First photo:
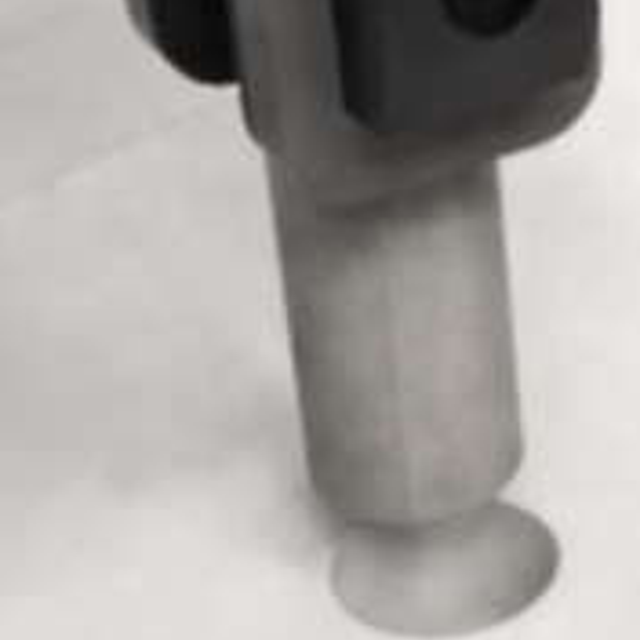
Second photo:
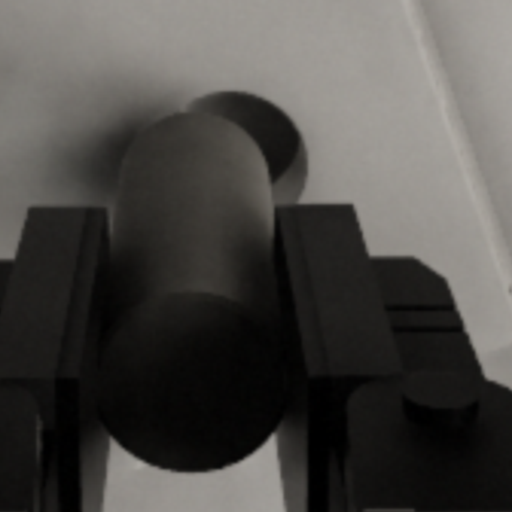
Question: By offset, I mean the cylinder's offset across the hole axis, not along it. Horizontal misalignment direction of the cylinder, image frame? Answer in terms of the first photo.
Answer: left
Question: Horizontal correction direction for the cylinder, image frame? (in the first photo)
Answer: right
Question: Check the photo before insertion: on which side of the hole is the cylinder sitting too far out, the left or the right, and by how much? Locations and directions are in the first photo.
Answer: The left, 1.3 mm
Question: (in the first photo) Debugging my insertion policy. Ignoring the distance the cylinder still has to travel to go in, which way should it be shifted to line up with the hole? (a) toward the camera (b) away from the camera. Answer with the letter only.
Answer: a
